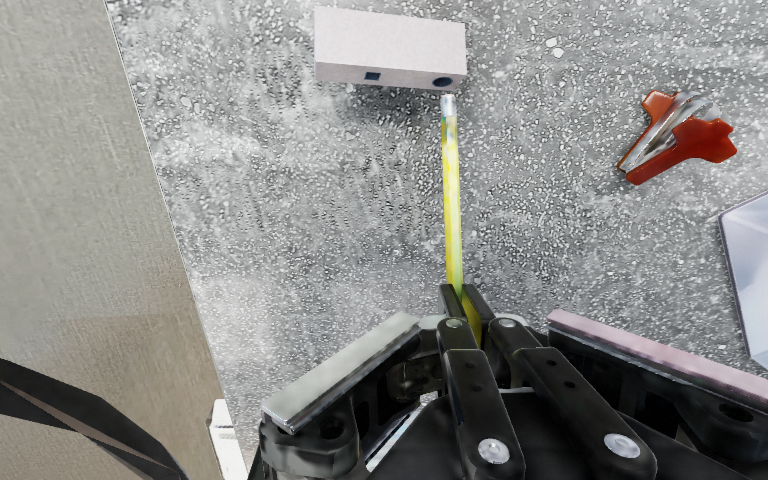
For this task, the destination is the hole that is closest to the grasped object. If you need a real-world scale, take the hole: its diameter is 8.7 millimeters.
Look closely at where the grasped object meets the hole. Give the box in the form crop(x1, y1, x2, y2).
crop(390, 70, 490, 170)
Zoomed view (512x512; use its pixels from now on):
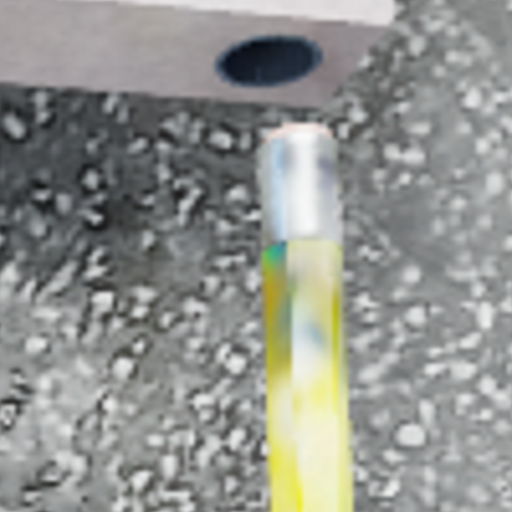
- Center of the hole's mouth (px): (268, 61)
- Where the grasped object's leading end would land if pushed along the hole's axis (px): (291, 69)
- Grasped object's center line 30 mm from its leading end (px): (304, 445)
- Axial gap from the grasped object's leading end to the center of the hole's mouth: 6.4 mm
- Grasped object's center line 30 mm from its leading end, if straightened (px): (306, 444)
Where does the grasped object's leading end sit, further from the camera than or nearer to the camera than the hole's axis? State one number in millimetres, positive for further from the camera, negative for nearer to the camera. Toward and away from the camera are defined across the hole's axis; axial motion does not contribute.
2.0
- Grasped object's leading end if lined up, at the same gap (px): (270, 127)
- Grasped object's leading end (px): (293, 134)
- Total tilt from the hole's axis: 1 degree
